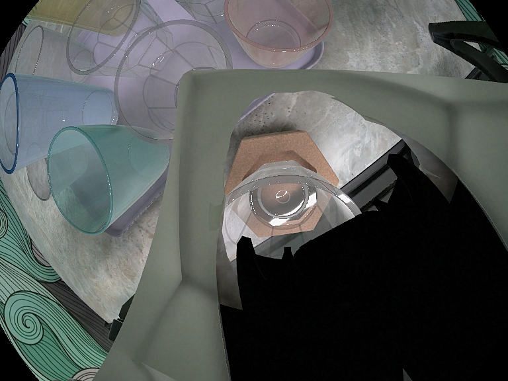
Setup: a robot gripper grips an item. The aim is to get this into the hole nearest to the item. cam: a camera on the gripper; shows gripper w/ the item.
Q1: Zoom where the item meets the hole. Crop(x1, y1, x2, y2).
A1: crop(190, 100, 350, 260)
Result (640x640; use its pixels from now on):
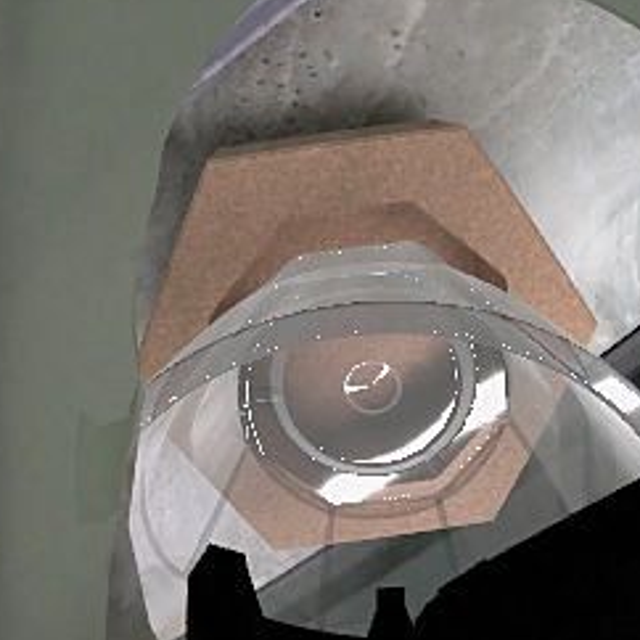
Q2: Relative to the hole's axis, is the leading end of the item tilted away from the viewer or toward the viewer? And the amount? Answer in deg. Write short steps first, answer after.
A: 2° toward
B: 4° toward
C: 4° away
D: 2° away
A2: If it were straight, the item would be seen about 22° from end-on
It's seen about 20° from end-on
Its tail end leans 22 - 20 = 2° toward the viewer, so its leading end points away from the viewer
Answer: D
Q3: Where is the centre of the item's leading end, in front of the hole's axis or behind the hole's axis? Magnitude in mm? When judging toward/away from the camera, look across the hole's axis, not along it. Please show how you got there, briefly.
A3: Leading end at (372,381), hole at (365,356)
Gap along the axis ≈ 6.4 mm
Pushed straight in, it lands at (369,371)
Its miss has a component of 15.2 px away from the viewer
Scale that way ≈ 4.08 px/mm
Offset = 15.2 / 4.08 = 3.7 mm
Answer: 3.7 mm behind
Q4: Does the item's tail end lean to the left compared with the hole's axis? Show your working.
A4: Leading end at (372,381)
50 mm back along its center line: (379,487)
If it were straight, that would be at (404,489)
The difference has a component of 22.7 px to the left
At about 6.07 px/mm, that's 22.7 / 6.07 = 3.7 mm
Its tail end leans asin(3.7 / 50) = 4° that way, so its leading end points to the right
Answer: Yes
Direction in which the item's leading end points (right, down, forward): [0.11, -0.32, 0.94]
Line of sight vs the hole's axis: 20°
